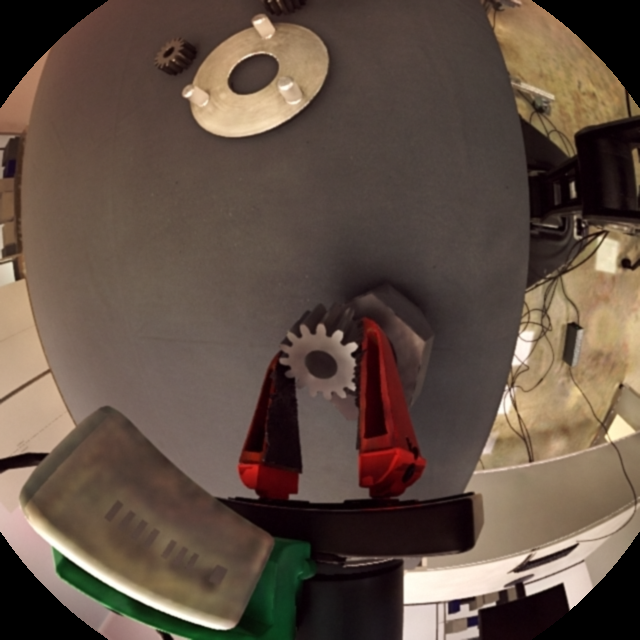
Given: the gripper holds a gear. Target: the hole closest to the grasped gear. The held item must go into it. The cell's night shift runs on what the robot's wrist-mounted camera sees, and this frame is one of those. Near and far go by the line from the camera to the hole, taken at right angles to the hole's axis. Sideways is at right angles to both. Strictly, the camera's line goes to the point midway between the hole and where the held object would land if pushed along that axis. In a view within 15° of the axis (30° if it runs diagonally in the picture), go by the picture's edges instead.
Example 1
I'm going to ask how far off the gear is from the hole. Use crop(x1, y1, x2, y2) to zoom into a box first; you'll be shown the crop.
crop(230, 200, 460, 430)
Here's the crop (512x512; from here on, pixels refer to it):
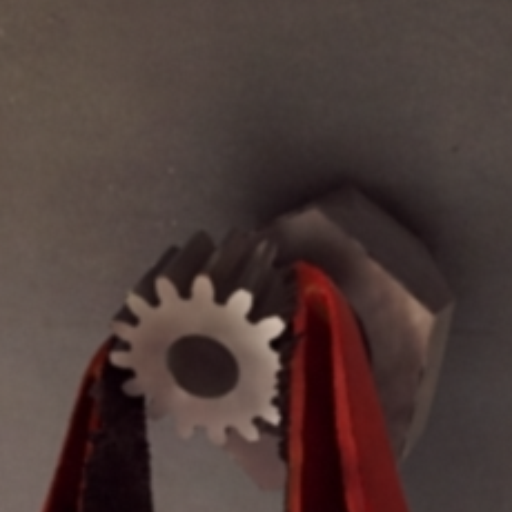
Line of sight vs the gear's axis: 32 degrees
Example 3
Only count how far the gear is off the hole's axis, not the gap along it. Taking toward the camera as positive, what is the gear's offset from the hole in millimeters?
-4 mm
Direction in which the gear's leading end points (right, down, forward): [0.30, -0.41, 0.86]
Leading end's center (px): x=232, y=309
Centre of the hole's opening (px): x=289, y=359
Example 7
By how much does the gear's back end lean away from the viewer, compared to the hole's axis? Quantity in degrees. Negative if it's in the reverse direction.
-5
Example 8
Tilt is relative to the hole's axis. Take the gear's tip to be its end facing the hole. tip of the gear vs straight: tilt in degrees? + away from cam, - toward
+5°
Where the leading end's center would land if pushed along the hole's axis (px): x=255, y=304
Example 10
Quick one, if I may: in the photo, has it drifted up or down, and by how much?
Up, 16 mm
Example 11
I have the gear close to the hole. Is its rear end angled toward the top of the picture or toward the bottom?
Bottom
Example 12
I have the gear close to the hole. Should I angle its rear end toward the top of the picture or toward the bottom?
Top
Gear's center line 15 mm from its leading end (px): x=215, y=341
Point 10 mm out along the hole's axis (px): x=272, y=367
